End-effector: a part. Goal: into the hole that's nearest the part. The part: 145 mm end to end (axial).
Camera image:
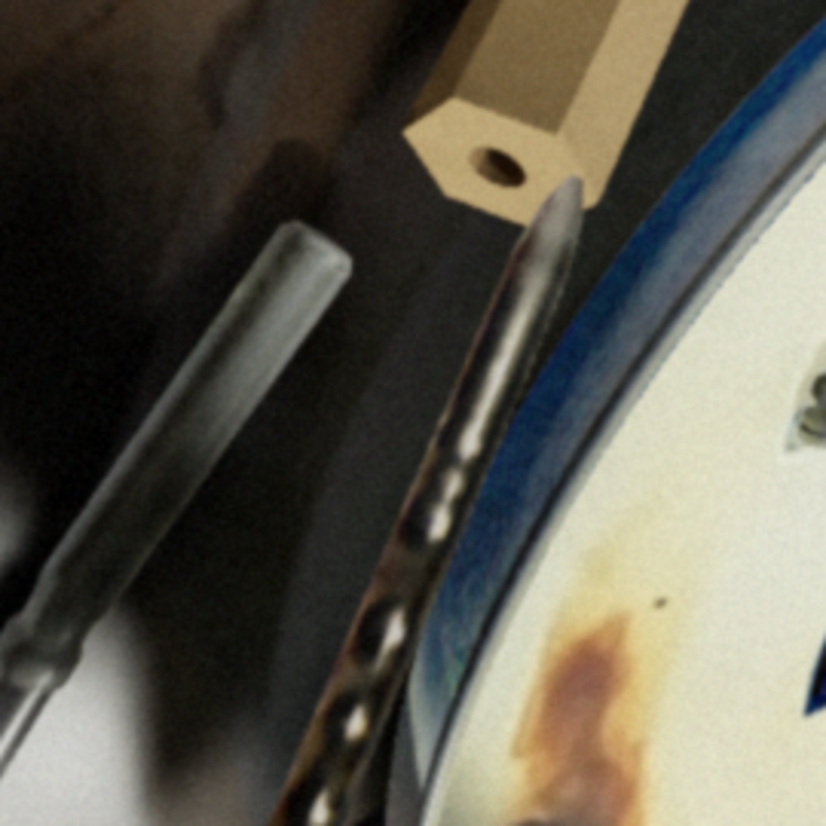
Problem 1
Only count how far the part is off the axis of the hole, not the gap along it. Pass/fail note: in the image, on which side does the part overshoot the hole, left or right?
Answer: Right
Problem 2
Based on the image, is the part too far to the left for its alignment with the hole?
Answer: No
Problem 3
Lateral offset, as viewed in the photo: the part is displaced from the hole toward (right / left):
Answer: Right
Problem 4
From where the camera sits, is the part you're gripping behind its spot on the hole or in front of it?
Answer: In front
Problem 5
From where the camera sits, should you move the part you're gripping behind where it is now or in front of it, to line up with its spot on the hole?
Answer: Behind
